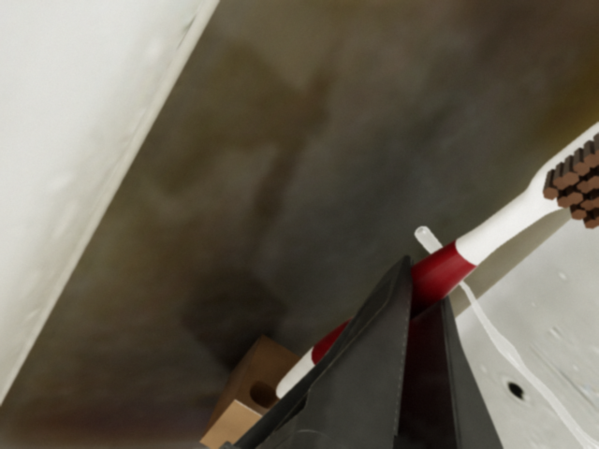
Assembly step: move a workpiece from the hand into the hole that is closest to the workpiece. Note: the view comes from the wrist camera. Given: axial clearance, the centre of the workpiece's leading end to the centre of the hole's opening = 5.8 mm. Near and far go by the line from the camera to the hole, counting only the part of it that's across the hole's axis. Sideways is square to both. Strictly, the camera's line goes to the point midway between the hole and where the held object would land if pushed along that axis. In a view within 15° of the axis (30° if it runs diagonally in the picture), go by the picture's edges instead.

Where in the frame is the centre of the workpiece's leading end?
[279, 394]

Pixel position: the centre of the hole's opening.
[263, 394]

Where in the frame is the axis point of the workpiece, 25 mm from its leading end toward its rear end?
[308, 372]

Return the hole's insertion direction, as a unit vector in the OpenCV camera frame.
[-0.51, 0.71, 0.48]

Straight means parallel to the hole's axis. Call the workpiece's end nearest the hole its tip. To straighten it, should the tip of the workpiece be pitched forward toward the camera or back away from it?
The tip should be pitched forward toward the camera.

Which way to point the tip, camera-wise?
Toward the camera.
